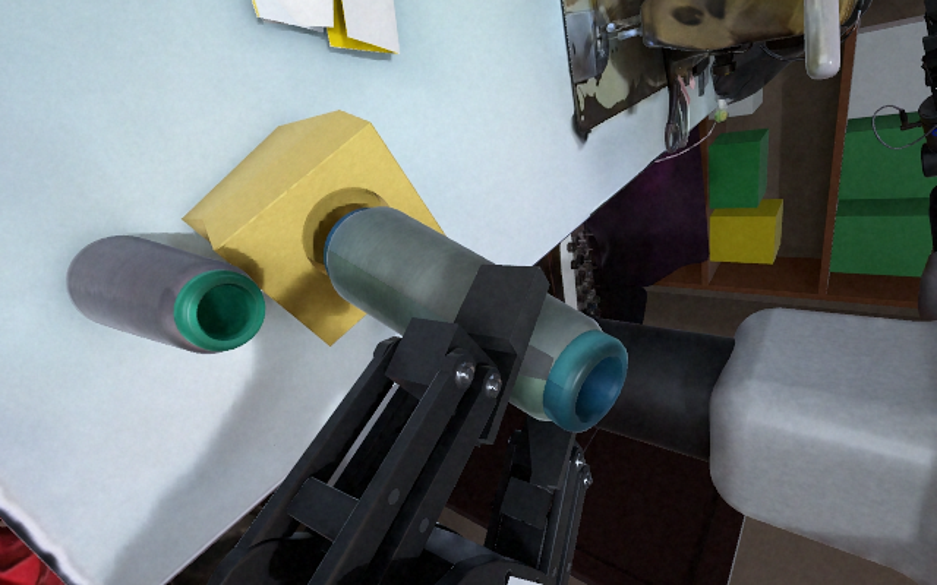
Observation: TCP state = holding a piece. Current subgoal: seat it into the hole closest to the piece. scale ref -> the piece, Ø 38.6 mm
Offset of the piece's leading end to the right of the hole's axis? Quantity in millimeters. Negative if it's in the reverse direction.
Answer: -2.6

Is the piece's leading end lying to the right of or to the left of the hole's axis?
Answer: Left

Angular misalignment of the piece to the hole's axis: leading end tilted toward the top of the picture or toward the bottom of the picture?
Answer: Down

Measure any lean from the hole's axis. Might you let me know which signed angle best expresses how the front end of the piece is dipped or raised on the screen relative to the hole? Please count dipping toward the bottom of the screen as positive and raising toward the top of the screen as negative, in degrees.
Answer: +4°

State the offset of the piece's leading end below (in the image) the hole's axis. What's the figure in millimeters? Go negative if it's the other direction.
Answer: -2.6
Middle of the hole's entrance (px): x=351, y=235
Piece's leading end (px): x=367, y=251
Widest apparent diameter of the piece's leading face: 90 px
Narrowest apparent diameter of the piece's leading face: 78 px
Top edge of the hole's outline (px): x=345, y=187
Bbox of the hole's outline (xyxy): [302, 187, 396, 279]
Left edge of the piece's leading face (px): x=324, y=264
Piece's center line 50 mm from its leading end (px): x=443, y=297
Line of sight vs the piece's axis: 32 deg
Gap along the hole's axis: 24.8 mm
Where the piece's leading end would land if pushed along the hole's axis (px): x=345, y=230
